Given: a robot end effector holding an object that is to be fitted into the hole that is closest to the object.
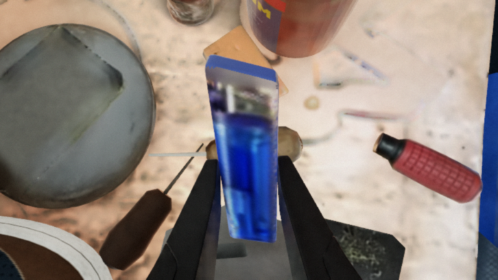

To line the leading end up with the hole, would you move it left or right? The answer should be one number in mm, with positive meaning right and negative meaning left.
-13.8
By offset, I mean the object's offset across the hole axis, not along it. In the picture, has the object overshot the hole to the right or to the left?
It has overshot to the right.
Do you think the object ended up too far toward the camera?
Yes
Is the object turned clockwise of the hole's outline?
Yes.
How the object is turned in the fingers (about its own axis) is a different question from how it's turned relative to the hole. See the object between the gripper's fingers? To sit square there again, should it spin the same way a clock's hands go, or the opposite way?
It should spin the opposite way to a clock's hands, by 12°.
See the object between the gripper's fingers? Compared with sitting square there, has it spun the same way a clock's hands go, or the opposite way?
It has spun the same way as a clock's hands, by 12°.
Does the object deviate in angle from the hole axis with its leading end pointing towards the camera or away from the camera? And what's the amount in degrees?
Away, 12°
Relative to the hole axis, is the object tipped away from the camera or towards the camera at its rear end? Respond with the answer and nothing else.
Towards
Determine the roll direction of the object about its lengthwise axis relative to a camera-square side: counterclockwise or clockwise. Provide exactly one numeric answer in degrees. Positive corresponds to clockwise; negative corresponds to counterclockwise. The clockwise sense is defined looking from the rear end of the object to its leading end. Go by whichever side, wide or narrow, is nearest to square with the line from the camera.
+14
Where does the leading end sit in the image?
[252, 233]
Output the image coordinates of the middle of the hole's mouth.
[224, 250]
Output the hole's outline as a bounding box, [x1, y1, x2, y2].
[200, 242, 247, 259]
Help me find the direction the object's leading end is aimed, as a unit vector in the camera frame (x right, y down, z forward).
[0.05, 0.78, 0.63]
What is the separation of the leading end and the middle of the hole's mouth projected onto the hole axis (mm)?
14.5 mm
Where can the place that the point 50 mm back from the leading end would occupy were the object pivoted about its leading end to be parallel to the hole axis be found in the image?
[244, 131]
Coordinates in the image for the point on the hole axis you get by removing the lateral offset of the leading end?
[220, 227]
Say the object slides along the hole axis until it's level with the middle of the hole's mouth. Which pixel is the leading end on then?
[254, 257]
